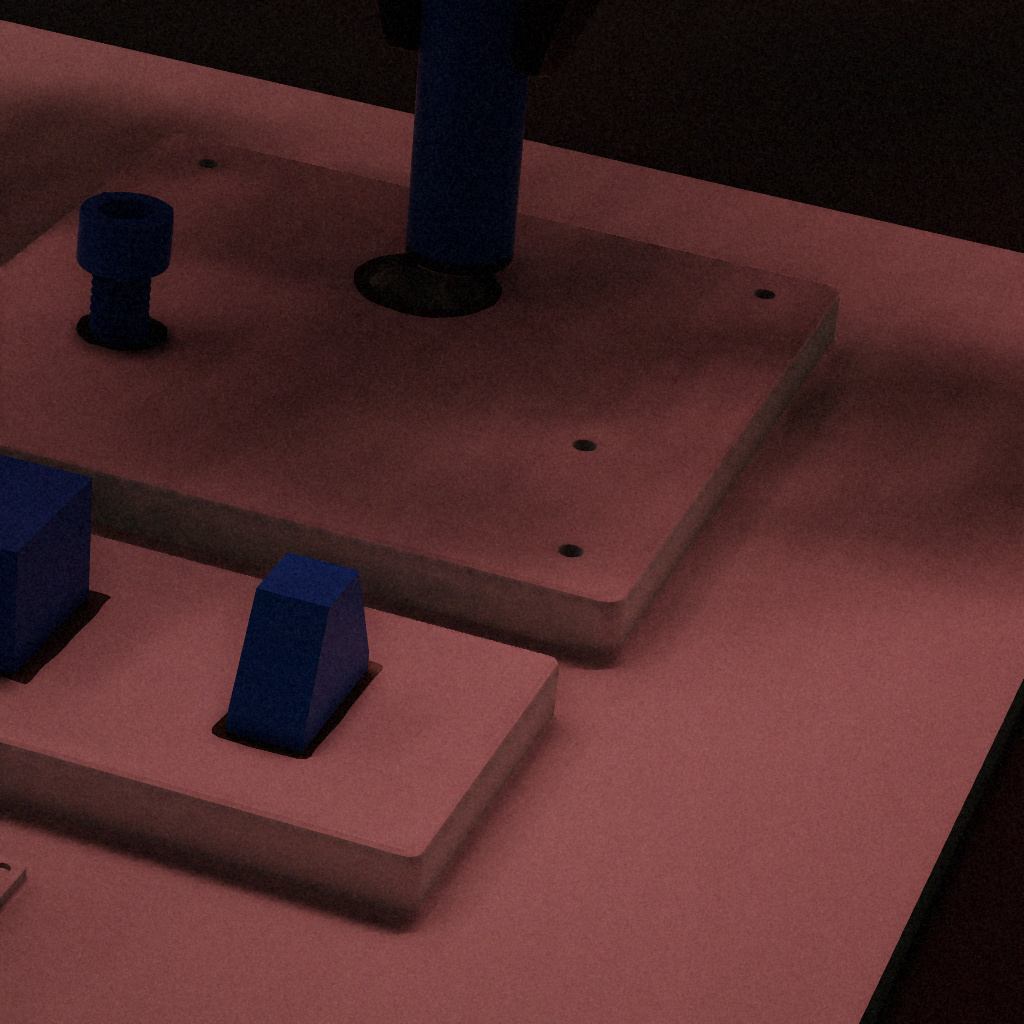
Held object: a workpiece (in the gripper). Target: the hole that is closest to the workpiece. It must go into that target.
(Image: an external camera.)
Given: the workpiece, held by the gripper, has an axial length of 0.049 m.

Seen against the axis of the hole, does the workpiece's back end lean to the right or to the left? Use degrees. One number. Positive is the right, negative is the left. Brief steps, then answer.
Lower end at (459, 255)
30 mm back along its center line: (473, 66)
If it were straight, that would be at (478, 65)
The difference has a component of 4.3 px to the left
At about 6.95 px/mm, that's 4.3 / 6.95 = 0.6 mm
Its back end leans asin(0.6 / 30) = 1° that way, so its lower end points to the right
Answer: -1
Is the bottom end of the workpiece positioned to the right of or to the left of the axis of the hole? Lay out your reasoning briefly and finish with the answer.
Lower end at (459, 255), hole at (427, 283)
Gap along the axis ≈ 2.5 mm
Pushed straight in, it lands at (457, 270)
Its miss has a component of 29.0 px to the right
Scale that way ≈ 6.79 px/mm
Offset = 29.0 / 6.79 = 4.3 mm
Answer: Right
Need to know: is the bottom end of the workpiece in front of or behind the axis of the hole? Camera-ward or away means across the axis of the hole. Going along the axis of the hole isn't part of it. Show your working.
Lower end at (459, 255), hole at (427, 283)
Gap along the axis ≈ 2.5 mm
Pushed straight in, it lands at (457, 270)
Its miss has a component of 16.1 px away from the viewer
Scale that way ≈ 2.82 px/mm
Offset = 16.1 / 2.82 = 5.7 mm
Answer: Behind
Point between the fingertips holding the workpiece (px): (481, 63)
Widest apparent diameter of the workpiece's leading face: 108 px
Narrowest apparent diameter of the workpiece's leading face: 46 px
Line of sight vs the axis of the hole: 65°
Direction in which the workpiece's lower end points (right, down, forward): [-0.08, 0.87, 0.49]
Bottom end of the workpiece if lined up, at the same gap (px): (428, 268)
